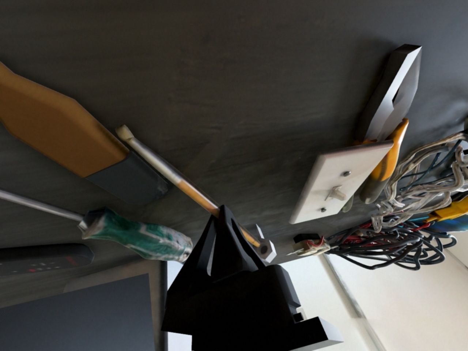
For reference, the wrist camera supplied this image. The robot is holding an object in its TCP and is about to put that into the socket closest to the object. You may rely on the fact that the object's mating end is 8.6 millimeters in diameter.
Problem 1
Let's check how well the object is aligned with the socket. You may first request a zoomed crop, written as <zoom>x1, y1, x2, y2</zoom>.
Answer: <zoom>200, 200, 300, 300</zoom>
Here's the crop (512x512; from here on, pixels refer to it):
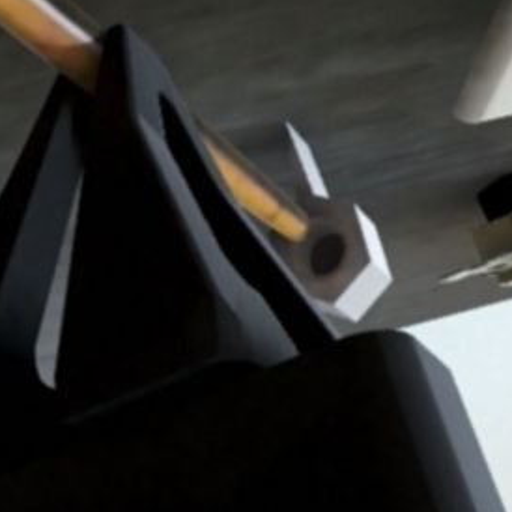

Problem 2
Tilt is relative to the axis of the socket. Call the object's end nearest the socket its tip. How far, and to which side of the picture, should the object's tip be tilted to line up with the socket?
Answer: 5.4° to the left

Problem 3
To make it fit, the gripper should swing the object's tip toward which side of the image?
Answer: Left

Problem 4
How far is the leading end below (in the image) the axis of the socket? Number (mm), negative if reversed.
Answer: -4

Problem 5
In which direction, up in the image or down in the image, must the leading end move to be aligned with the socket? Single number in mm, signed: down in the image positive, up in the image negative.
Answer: 4

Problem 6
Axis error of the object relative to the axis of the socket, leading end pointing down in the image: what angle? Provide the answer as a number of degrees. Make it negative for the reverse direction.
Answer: 4.1

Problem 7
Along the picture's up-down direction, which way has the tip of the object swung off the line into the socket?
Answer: Downward
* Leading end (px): [299, 228]
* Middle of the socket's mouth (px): [318, 245]
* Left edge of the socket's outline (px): [291, 248]
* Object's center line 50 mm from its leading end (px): [211, 156]
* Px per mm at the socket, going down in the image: 4.1
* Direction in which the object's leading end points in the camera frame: [0.50, 0.60, 0.62]
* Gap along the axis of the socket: 2 mm
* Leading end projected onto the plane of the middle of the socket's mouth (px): [301, 230]
